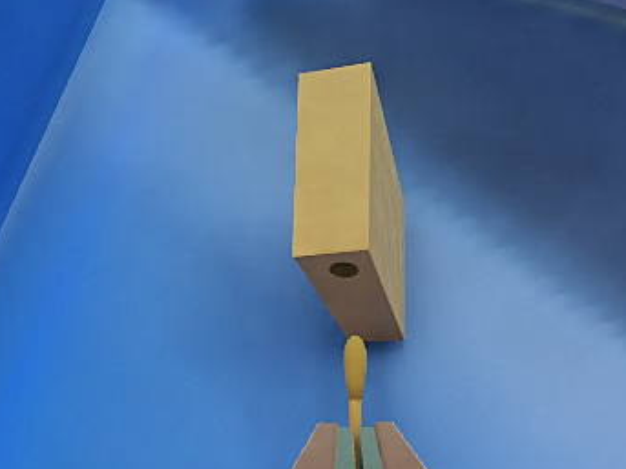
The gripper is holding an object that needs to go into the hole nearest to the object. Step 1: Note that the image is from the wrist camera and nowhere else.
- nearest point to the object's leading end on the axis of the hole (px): (342, 328)

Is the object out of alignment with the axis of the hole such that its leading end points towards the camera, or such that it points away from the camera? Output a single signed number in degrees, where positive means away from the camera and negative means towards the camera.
-11

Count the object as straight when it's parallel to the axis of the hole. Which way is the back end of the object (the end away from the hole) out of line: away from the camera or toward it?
Away from the camera
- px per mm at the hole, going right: 4.9
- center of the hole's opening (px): (343, 270)
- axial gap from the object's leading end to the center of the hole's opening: 12.7 mm
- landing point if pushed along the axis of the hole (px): (355, 280)

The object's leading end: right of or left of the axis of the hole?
right
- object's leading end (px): (355, 336)

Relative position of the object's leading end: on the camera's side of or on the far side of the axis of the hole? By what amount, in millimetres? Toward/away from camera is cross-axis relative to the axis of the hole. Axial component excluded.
far side, 3.9 mm

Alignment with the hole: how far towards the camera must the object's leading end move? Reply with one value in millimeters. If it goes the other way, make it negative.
+3.9
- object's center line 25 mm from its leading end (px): (355, 455)

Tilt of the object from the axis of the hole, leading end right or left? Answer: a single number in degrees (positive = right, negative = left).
-1
